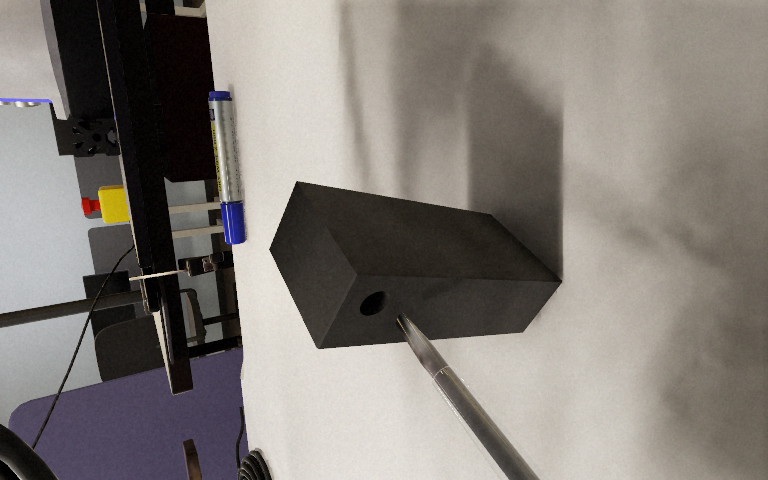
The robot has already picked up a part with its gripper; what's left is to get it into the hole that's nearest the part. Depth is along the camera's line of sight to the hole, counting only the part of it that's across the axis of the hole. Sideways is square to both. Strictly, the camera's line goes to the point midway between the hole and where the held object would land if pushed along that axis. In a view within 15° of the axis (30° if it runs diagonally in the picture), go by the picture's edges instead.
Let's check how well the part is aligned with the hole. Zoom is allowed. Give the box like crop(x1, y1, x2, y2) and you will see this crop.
crop(340, 210, 560, 430)
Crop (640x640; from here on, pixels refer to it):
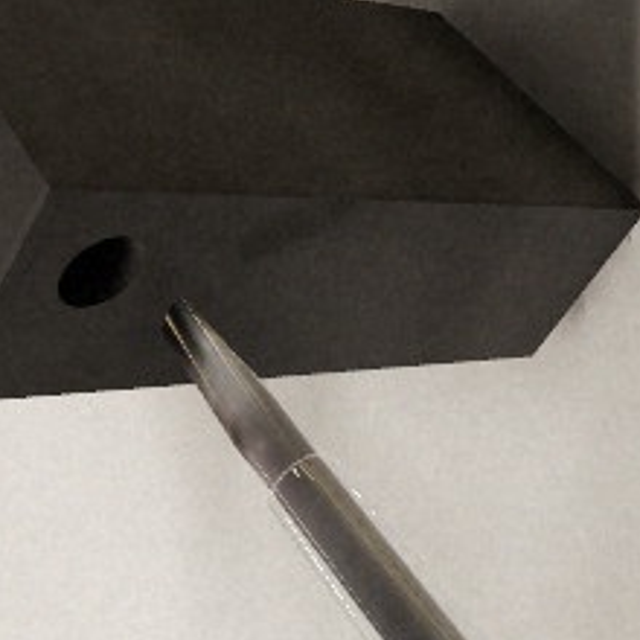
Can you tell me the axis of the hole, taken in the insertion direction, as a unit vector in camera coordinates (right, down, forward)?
[-0.46, -0.60, 0.65]
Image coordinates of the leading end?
(171, 313)
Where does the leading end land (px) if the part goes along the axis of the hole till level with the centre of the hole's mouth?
(154, 288)
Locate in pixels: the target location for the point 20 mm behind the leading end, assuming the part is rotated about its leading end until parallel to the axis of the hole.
(351, 580)
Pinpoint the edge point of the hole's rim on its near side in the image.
(85, 248)
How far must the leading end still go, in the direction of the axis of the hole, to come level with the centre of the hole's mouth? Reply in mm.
2 mm
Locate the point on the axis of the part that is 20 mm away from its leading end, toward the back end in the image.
(367, 567)
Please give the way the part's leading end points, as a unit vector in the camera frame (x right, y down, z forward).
[-0.50, -0.57, 0.65]
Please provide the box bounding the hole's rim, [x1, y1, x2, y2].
[57, 236, 144, 307]
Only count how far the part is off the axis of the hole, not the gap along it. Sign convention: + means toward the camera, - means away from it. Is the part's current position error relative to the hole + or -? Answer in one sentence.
The error is -.
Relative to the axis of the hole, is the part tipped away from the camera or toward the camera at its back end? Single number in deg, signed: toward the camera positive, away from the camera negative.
0
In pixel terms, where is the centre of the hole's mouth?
(101, 272)
